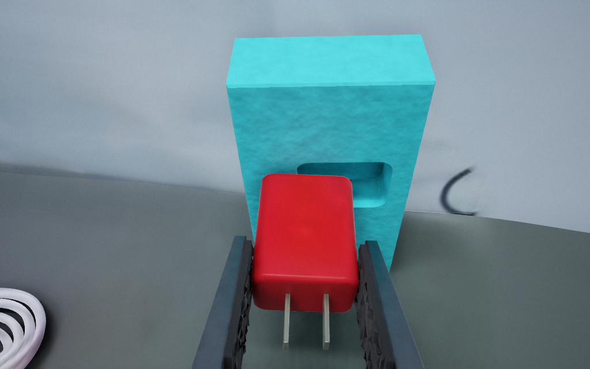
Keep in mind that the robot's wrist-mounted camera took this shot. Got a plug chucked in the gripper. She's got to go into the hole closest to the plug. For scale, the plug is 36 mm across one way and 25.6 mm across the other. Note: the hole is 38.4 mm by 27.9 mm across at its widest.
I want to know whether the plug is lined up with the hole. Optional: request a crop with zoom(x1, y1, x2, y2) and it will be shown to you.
zoom(140, 79, 430, 369)
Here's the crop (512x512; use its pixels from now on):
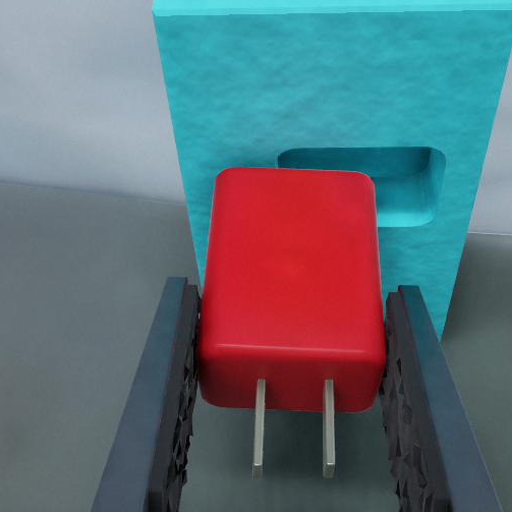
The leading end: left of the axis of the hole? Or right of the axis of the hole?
left
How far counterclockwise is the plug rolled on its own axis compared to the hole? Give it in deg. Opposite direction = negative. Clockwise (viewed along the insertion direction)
-3
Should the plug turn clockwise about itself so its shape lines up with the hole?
no
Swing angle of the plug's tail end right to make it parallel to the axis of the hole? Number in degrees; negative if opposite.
1
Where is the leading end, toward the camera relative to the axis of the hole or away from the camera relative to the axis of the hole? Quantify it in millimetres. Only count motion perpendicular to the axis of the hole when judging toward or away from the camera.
1.3 mm away
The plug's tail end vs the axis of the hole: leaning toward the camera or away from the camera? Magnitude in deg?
1° away
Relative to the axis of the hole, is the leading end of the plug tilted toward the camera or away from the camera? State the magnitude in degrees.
1° toward
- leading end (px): [293, 201]
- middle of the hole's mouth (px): [358, 189]
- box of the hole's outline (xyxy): [273, 146, 449, 227]
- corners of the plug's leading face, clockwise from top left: [214, 162], [376, 168], [363, 237], [218, 231]
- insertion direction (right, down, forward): [0.02, -0.75, 0.66]
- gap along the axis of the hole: 1.9 mm
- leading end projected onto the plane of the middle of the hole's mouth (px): [293, 195]
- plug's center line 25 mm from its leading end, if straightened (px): [293, 291]
